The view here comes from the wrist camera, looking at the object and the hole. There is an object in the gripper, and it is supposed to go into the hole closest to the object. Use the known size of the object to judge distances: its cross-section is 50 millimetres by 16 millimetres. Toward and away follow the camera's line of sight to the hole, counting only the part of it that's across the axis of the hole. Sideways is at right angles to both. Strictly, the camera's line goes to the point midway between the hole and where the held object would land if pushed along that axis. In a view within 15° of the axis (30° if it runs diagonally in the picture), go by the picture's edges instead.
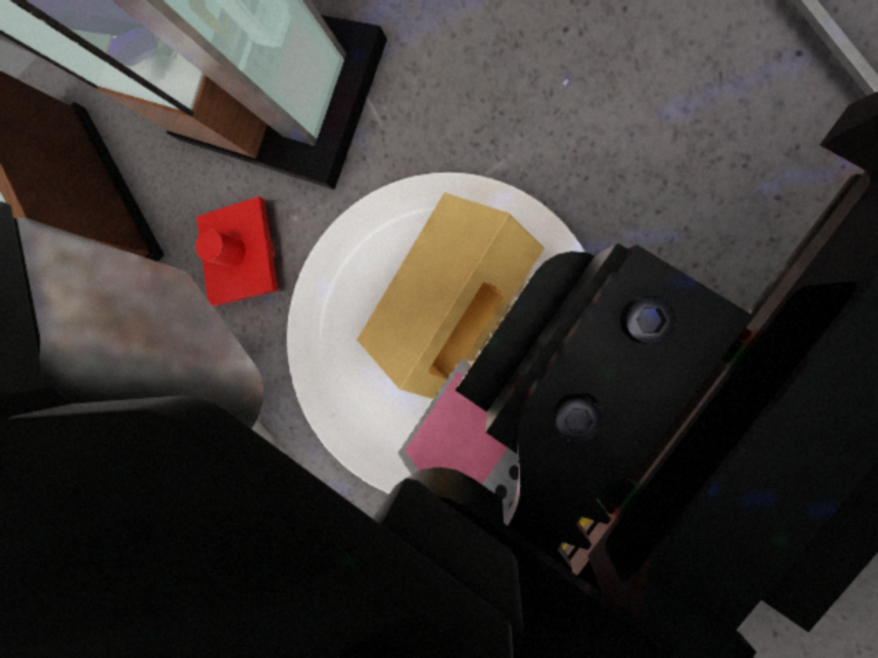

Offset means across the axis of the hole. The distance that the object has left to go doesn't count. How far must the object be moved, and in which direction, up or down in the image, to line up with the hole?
34.4 mm up
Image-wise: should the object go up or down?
Up
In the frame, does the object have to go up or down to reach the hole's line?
It has to go up in the frame.
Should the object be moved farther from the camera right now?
Yes
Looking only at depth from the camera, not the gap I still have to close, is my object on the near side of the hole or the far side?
It's on the near side.
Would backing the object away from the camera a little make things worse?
No
